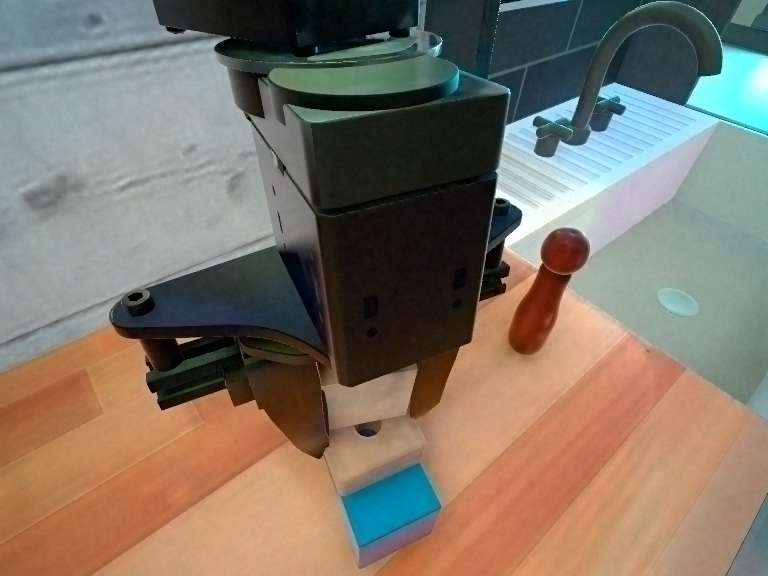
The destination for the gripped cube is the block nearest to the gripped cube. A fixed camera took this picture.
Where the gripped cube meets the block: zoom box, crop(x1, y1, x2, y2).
crop(200, 230, 480, 510)
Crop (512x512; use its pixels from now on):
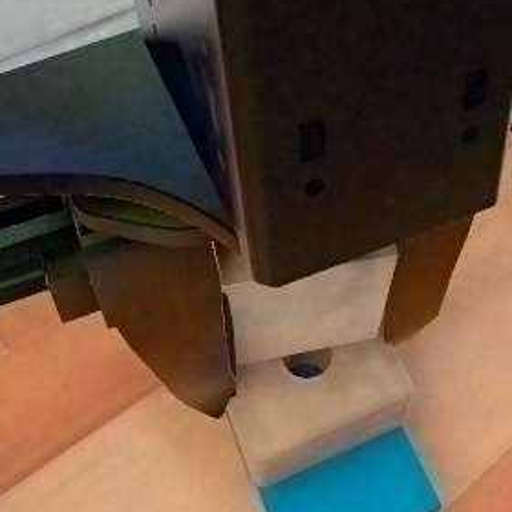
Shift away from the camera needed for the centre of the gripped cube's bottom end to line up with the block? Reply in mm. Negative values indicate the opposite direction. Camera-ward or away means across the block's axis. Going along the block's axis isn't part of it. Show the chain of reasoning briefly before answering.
Leading end at (278, 280), block at (305, 350)
Gap along the axis ≈ 5.8 mm
Pushed straight on, it lands at (279, 297)
Its miss has a component of 53.4 px farther from the camera
Scale that way ≈ 4.96 px/mm
Offset = 53.4 / 4.96 = 10.8 mm
Answer: -10.8
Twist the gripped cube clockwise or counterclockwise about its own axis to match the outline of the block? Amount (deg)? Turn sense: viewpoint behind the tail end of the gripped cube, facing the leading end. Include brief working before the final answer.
Across its leading end, its midline runs from (197, 295) to (356, 266)
Matched to the block, that would run from (200, 308) to (351, 253)
So it's rolled about 11° clockwise
Answer: counterclockwise, 11 degrees
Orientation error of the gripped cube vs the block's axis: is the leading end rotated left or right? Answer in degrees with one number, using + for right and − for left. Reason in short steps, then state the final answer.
Leading end at (278, 280)
10 mm back along its center line: (279, 252)
If it were straight, that would be at (278, 248)
The difference has a component of 1.7 px right
At about 5.79 px/mm, that's 1.7 / 5.79 = 0.3 mm
Its tail end leans asin(0.3 / 10) = 2° that way, so its leading end points left
Answer: -2
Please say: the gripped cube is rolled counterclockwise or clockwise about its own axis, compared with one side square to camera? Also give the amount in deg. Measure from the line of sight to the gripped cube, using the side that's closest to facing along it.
counterclockwise, 13 degrees
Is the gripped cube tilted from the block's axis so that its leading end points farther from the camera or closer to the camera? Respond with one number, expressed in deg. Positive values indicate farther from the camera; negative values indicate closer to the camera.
+4
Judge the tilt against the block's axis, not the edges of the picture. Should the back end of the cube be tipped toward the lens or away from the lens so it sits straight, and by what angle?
Away from the lens, 4°
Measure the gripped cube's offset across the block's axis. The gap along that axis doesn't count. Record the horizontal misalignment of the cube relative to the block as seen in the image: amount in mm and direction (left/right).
4.8 mm left
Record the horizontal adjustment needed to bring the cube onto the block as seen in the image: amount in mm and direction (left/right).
4.8 mm right
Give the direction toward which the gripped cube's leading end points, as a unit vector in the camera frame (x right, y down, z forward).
[-0.07, 0.65, 0.75]
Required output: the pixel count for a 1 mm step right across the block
5.6
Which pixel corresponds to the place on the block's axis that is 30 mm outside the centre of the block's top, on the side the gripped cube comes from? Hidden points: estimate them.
(307, 255)
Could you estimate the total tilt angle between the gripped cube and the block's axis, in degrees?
4 degrees
